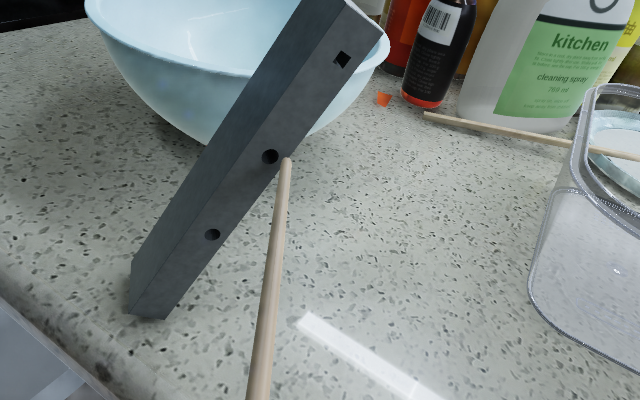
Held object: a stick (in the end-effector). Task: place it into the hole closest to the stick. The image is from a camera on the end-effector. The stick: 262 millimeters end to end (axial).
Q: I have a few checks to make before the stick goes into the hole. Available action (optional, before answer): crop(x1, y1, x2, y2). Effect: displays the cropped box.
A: crop(220, 110, 350, 240)
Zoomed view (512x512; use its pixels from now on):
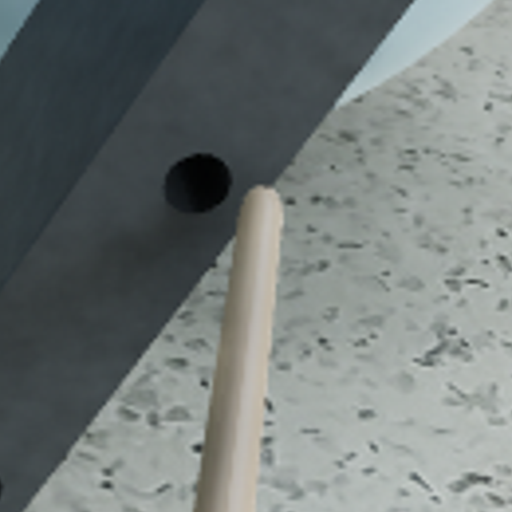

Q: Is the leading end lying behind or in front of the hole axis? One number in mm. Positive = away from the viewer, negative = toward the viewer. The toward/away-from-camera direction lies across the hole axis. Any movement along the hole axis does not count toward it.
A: -0.5

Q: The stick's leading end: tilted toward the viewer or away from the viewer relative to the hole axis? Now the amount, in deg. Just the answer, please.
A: 12 degrees toward

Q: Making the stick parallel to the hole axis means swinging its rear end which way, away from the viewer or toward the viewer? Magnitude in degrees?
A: 12 degrees toward

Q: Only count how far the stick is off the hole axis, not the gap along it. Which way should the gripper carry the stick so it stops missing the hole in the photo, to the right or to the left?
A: It should carry it to the left.

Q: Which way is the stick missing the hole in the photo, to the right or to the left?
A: It's missing it to the right.

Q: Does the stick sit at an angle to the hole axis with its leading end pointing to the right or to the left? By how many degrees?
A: 21 degrees right

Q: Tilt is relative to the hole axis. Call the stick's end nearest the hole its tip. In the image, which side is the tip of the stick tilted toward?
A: Right
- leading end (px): [263, 192]
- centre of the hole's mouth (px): [197, 184]
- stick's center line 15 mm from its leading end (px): [245, 339]
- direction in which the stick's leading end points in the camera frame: [0.05, -0.84, 0.55]
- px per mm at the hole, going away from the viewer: 9.4
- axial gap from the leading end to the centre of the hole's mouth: 4.7 mm
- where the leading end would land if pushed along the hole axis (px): [251, 161]
